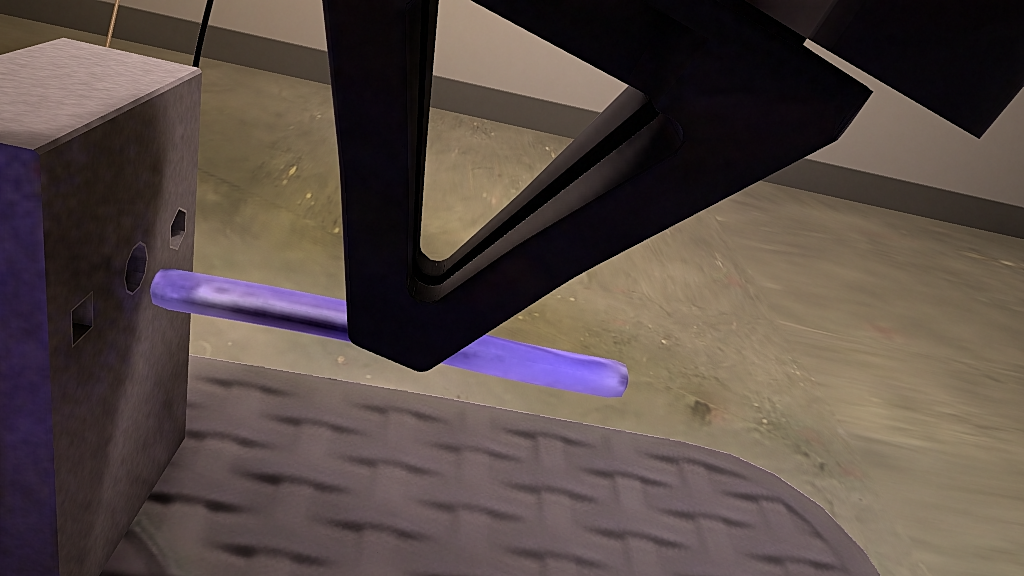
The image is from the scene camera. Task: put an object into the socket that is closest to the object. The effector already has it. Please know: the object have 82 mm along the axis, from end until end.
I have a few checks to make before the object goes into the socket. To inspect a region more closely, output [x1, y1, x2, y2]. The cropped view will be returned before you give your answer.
[100, 130, 350, 380]
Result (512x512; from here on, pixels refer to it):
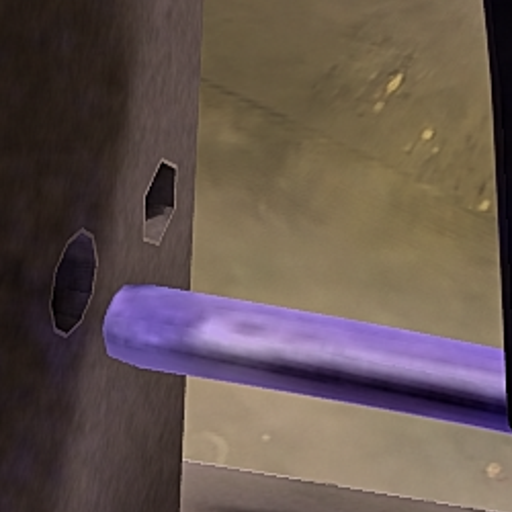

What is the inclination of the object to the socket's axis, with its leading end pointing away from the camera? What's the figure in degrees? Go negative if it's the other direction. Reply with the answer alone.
0

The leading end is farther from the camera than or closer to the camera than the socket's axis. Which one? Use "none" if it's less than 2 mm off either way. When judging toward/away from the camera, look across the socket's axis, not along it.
none

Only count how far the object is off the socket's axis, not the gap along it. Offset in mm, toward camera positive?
-1 mm

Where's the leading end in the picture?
(110,319)

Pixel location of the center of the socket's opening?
(74,283)

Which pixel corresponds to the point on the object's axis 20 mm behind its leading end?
(356,369)

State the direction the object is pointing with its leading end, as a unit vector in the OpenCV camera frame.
[-0.97, -0.21, -0.09]

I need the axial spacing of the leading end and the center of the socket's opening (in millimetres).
3

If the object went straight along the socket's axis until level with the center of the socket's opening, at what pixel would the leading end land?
(73,312)

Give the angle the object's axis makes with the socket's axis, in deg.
1
